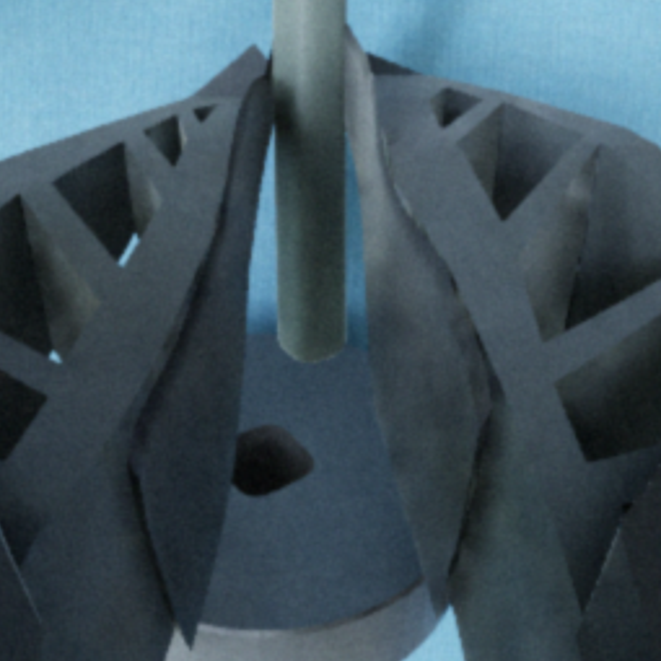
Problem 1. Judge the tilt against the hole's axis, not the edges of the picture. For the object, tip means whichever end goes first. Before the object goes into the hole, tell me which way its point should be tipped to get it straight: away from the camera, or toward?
Away
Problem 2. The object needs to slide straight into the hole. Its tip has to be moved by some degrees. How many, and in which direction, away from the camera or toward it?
9 degrees, away from the camera.
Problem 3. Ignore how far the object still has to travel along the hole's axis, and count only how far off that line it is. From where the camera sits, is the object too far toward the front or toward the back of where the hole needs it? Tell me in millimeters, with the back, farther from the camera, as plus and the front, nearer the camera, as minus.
-3 mm
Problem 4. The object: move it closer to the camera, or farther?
Farther
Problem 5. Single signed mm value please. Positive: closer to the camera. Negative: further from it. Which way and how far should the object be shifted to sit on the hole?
-3
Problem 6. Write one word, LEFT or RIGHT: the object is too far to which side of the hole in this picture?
RIGHT
